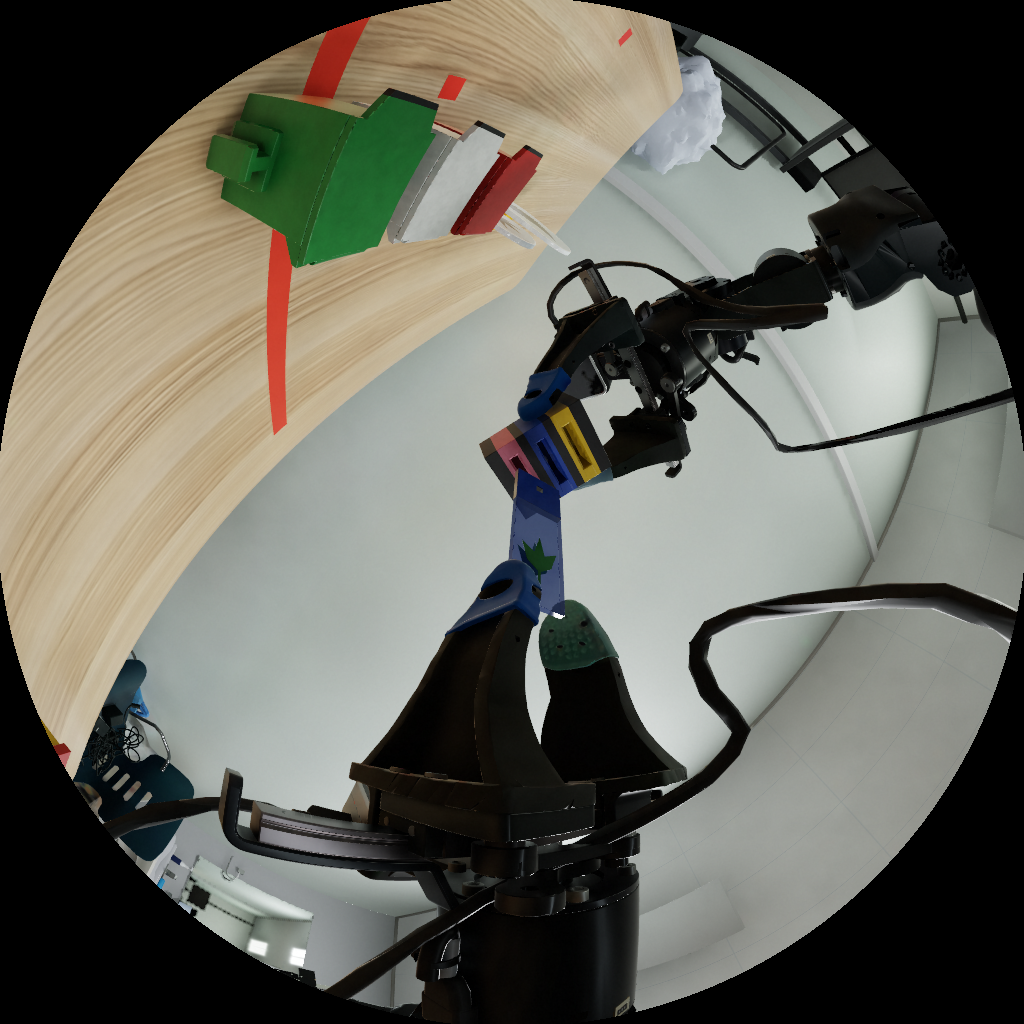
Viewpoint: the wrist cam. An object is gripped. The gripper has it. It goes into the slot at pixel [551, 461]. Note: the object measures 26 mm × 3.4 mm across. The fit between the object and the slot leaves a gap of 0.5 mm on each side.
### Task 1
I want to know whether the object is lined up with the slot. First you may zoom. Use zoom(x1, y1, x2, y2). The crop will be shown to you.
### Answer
zoom(450, 400, 660, 610)
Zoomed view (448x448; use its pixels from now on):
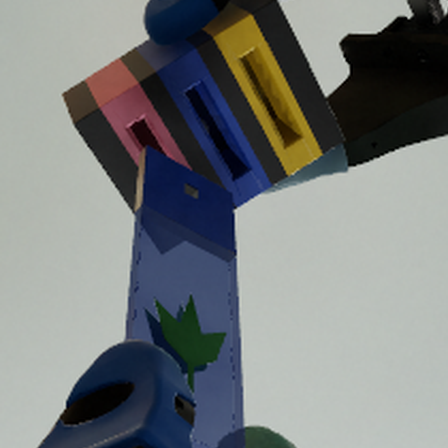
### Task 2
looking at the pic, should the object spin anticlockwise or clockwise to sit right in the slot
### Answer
clockwise
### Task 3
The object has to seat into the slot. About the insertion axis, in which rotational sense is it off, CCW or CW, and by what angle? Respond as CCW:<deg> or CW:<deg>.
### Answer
CCW:28
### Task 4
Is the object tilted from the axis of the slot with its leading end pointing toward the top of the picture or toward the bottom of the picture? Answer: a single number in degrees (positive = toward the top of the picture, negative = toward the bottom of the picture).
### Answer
16
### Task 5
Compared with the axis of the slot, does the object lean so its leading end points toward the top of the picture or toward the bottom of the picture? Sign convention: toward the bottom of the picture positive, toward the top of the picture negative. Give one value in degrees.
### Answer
-16
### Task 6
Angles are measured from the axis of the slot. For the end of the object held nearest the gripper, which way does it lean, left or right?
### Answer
left
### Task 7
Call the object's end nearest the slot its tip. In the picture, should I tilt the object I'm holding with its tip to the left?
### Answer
Yes
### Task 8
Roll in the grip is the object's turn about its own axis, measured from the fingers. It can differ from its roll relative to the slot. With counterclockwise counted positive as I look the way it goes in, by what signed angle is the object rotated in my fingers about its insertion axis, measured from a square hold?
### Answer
14°
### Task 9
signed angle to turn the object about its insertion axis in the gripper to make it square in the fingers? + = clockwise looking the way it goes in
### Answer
+14°
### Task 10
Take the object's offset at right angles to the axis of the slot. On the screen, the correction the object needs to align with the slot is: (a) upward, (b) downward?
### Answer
(a) upward
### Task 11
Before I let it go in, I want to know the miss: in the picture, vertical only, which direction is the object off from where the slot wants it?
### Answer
Down
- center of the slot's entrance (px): (217, 131)
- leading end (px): (187, 173)
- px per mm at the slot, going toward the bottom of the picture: 3.8
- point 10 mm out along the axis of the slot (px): (229, 145)
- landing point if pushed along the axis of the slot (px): (181, 165)
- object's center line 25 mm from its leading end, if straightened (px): (217, 217)
